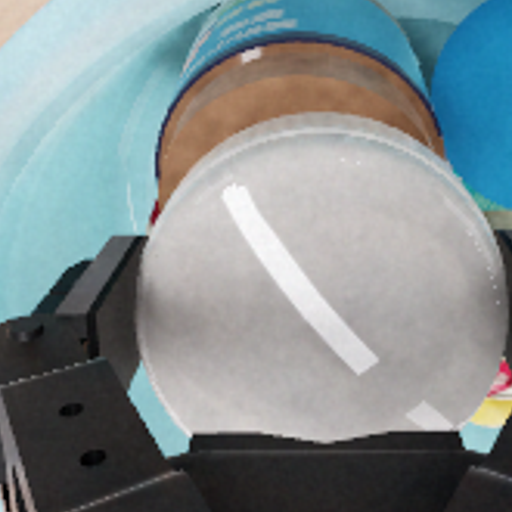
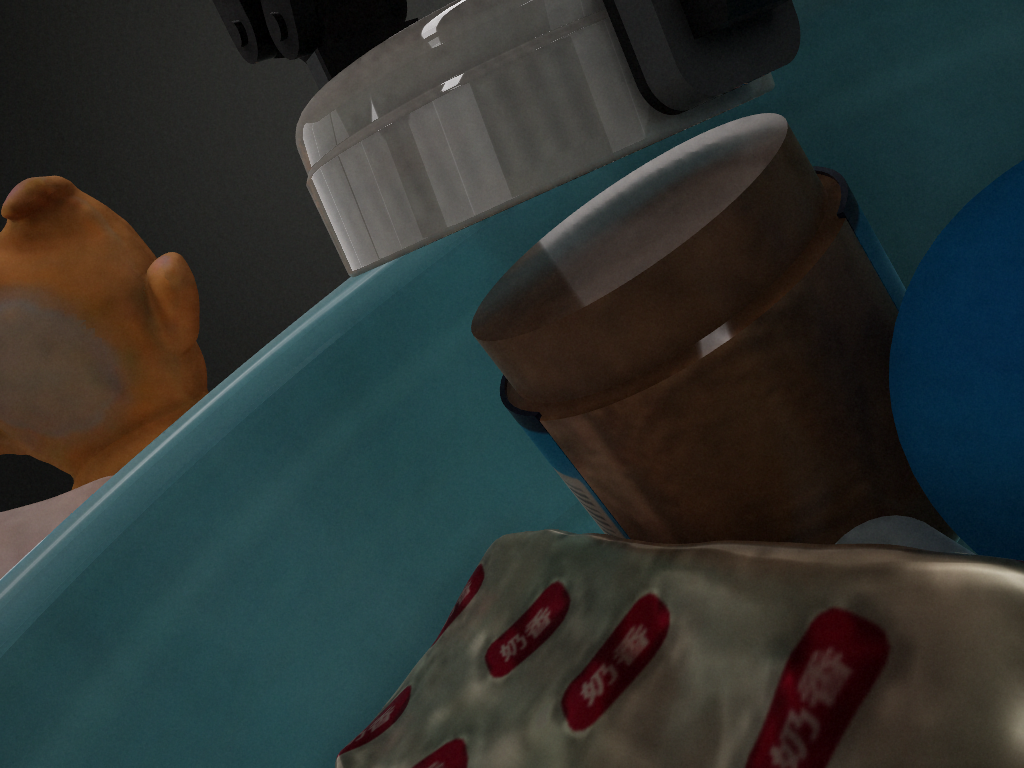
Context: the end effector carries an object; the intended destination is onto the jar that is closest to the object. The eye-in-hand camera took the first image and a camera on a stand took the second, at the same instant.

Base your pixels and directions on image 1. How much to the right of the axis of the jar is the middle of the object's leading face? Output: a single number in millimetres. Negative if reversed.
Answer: 4.0

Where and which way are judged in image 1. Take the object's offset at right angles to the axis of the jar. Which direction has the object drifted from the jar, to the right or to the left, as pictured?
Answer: It has drifted to the right.
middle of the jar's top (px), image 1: [300, 205]
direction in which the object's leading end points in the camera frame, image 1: [0.00, -0.21, 0.98]
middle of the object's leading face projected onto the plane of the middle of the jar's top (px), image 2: [599, 252]
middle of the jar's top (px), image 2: [617, 224]

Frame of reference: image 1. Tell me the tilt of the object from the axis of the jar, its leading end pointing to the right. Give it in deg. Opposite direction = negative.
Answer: 0

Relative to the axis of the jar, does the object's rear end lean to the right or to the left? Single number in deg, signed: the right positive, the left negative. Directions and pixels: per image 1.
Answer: 0
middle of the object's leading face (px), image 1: [320, 275]
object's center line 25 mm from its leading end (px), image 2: [491, 32]
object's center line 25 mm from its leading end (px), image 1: [322, 334]
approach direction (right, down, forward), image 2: [0.58, 0.75, 0.31]
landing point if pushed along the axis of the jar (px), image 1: [319, 239]
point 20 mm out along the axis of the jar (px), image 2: [550, 124]

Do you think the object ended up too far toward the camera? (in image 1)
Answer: No
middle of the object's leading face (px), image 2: [555, 187]

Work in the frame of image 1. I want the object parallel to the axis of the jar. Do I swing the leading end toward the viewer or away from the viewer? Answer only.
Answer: toward

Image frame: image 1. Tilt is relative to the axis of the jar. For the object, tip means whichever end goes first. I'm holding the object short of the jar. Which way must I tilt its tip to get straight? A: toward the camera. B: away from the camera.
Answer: A

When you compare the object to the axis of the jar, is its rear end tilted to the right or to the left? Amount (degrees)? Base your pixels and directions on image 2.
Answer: right, 12°

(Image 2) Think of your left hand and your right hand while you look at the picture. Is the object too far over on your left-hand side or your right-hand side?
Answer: It's too far over on the left-hand side.
